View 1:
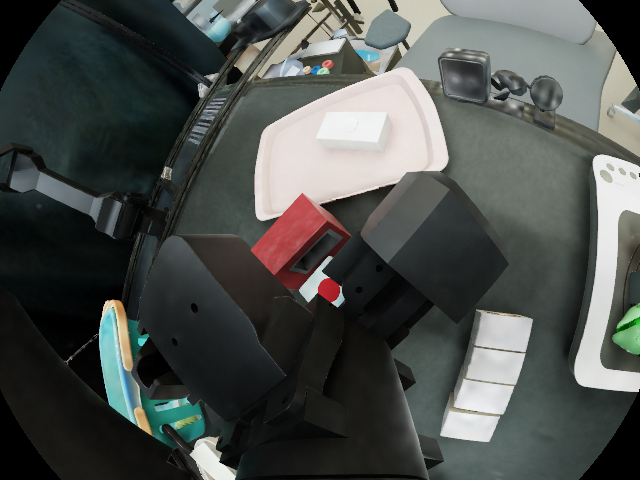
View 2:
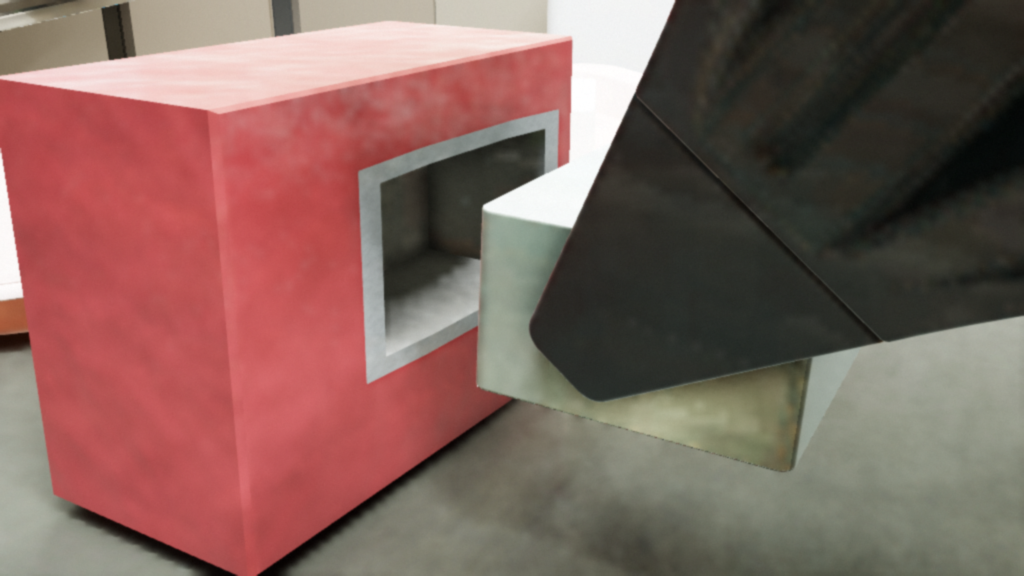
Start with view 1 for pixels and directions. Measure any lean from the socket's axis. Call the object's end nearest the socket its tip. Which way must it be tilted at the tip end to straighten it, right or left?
right

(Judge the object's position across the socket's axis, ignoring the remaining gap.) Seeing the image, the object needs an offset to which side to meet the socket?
The right

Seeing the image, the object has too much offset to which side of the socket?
The left

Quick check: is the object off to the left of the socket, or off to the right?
It's off to the left.
